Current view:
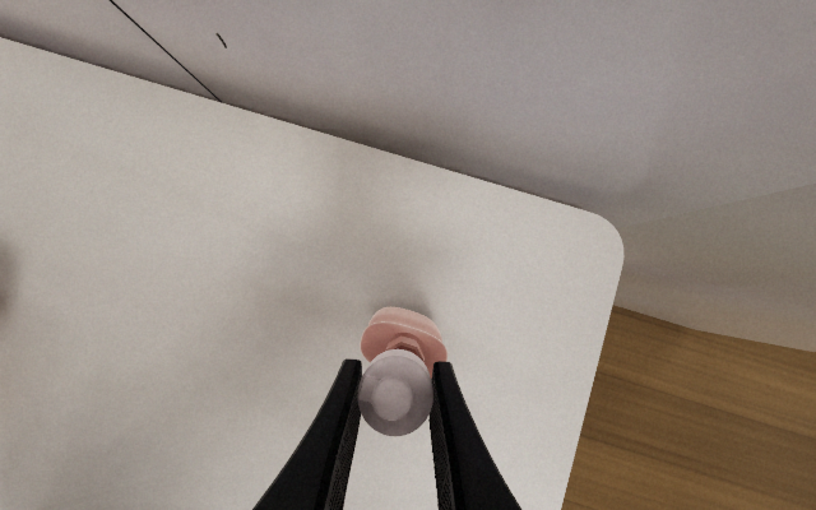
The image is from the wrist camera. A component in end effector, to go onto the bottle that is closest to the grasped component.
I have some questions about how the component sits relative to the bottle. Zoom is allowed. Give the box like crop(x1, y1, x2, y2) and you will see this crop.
crop(320, 300, 450, 430)
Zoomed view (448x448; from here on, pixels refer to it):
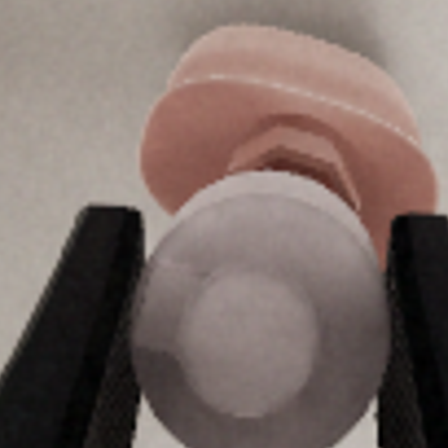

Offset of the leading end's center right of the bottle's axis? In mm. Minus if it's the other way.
-1.7

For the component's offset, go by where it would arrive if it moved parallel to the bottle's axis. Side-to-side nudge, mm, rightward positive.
1.7 mm

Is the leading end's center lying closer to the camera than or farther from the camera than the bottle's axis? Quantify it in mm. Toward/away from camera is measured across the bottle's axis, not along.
0.3 mm farther

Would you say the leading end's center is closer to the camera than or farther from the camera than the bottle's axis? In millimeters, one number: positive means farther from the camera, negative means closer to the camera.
0.3

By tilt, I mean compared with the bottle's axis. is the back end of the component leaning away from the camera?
no

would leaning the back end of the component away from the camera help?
yes

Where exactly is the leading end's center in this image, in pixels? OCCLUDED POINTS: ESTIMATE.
(265, 287)

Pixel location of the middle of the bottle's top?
(285, 222)

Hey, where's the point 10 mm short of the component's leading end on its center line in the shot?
(261, 317)

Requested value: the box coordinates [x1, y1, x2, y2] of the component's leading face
[150, 168, 380, 410]

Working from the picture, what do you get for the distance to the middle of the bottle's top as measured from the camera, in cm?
14.1 cm

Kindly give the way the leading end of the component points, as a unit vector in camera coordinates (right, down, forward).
[0.01, 0.14, 0.99]

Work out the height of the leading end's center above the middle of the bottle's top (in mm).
23.1

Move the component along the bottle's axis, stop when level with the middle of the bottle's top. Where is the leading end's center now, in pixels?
(272, 223)

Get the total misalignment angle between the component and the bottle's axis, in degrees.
4
